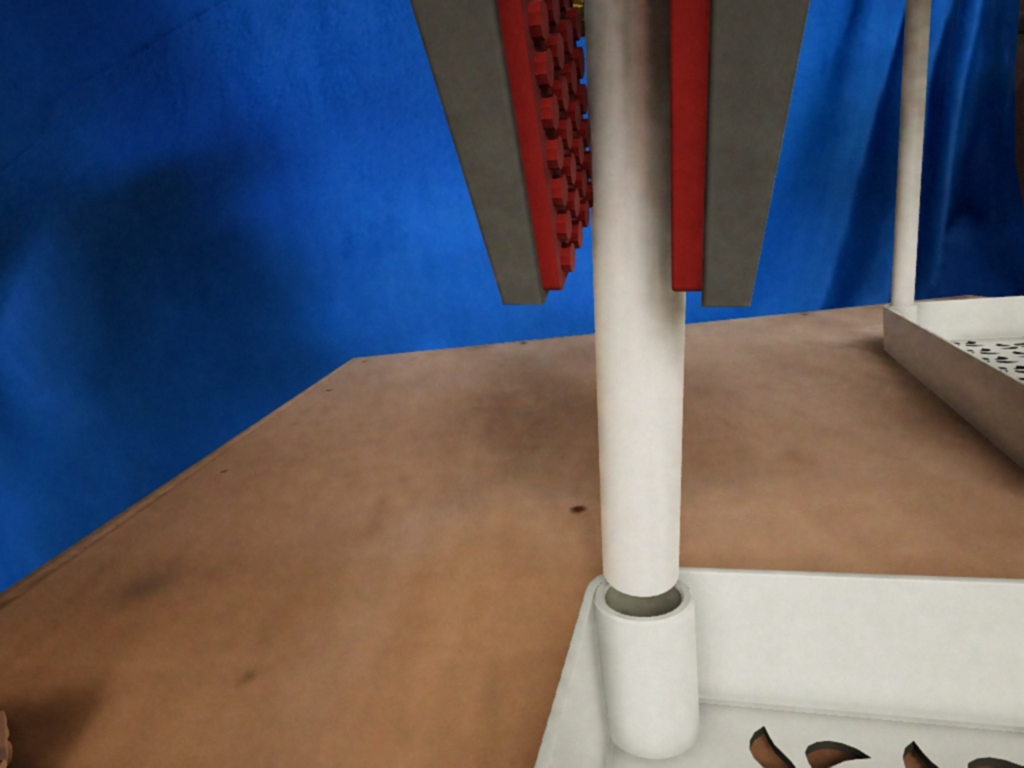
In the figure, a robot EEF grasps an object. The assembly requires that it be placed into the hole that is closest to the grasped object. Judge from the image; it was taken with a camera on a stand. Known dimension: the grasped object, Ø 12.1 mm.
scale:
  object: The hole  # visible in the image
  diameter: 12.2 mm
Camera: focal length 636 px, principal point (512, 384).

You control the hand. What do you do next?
Swing the object's back end 3° left and 11° away from the camera, pivoting on its lower end. Move the object 1 mm toward the camera. Then push it straight in.

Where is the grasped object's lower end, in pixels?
(640, 572)

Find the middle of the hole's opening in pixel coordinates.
(642, 594)

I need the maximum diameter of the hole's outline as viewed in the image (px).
76 px

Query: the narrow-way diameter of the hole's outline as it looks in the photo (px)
40 px

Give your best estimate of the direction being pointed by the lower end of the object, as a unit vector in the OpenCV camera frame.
[0.08, 0.91, 0.40]

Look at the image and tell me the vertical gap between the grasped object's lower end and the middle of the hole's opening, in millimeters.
4 mm

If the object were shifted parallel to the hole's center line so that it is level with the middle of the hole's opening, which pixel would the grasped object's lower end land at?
(641, 593)
